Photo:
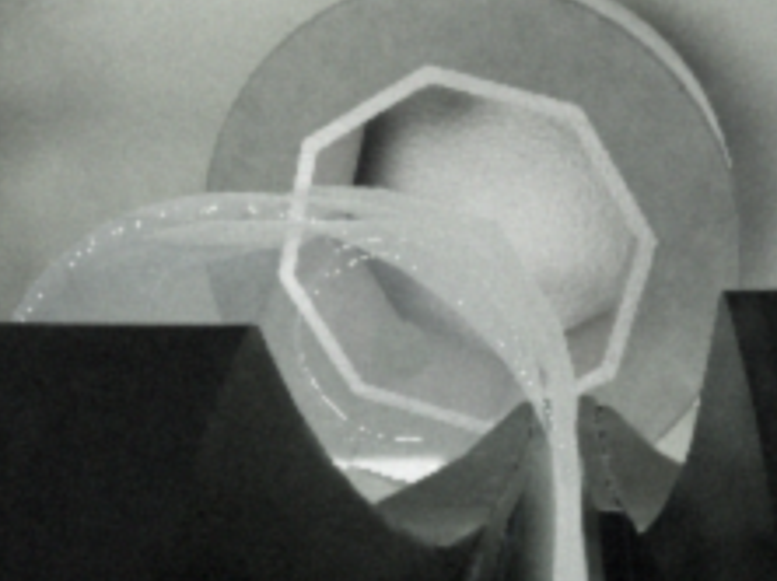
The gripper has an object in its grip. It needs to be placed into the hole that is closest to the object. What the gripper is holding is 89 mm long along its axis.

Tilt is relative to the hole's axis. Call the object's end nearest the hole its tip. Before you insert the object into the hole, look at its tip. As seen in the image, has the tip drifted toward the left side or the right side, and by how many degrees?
The left side, 2 degrees
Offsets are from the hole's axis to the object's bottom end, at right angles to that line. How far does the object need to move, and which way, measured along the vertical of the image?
13.7 mm toward the top
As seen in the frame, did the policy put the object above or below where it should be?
Below
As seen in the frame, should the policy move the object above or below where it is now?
Above
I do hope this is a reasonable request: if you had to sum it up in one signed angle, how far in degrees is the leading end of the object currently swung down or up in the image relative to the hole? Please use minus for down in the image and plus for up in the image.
-8°
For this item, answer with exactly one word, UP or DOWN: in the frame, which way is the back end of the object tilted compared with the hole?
UP
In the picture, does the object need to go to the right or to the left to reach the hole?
It needs to go to the right.
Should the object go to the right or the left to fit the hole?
It should go to the right.
